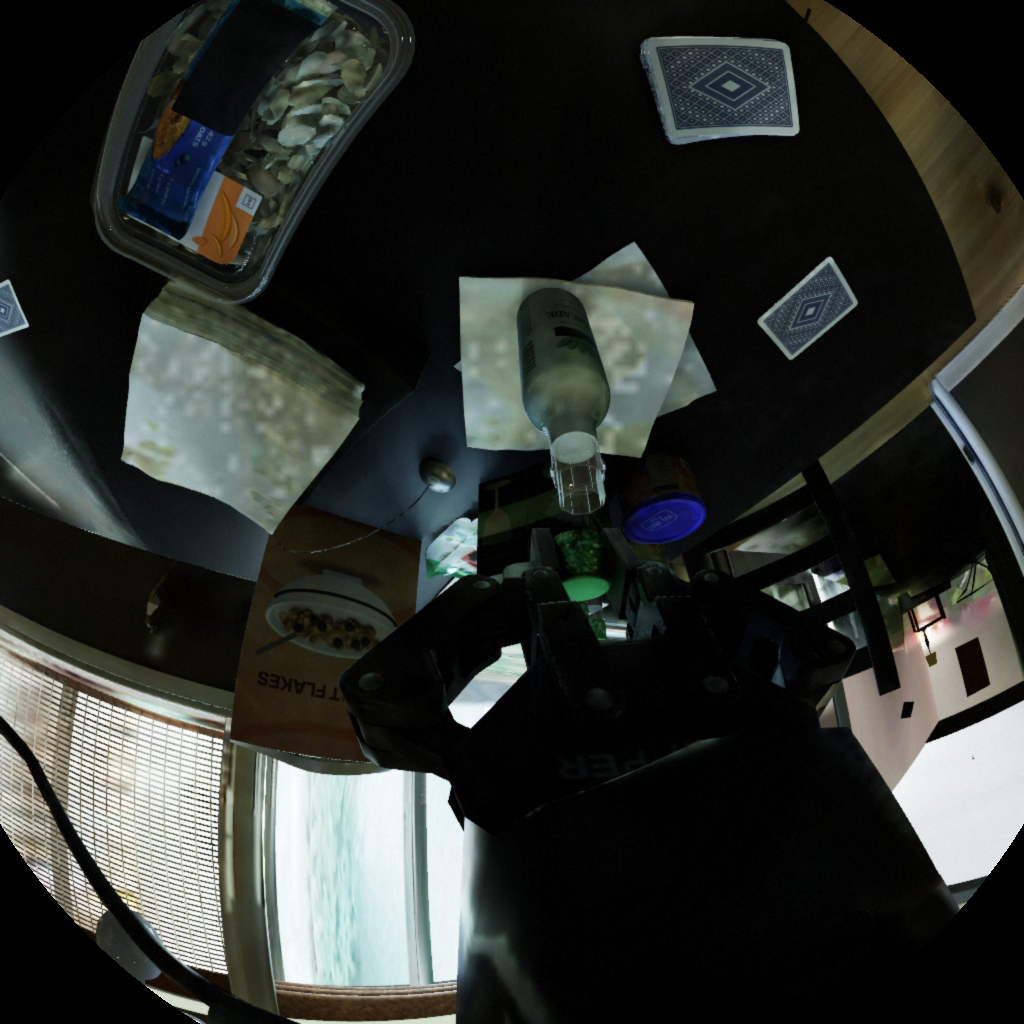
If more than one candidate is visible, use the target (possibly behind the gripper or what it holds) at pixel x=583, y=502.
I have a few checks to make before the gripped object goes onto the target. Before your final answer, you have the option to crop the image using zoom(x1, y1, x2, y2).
zoom(510, 460, 660, 610)
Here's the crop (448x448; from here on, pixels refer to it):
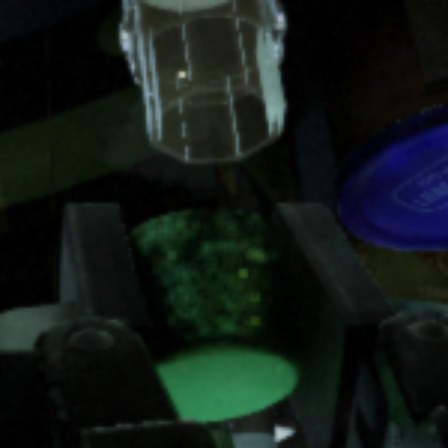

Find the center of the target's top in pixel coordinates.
[218, 126]

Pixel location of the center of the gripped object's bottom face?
[195, 257]

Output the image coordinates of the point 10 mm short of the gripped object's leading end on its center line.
[205, 321]

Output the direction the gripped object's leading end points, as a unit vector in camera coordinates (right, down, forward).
[-0.04, -0.81, 0.58]

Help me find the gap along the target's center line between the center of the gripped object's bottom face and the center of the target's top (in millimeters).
21

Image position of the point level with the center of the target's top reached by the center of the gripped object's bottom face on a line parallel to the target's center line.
[181, 131]

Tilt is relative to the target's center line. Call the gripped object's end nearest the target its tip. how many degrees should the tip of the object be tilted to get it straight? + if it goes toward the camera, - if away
+1.9°

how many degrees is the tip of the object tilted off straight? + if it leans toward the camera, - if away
-1.9°

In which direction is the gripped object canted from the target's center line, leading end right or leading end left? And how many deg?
1.8 degrees left
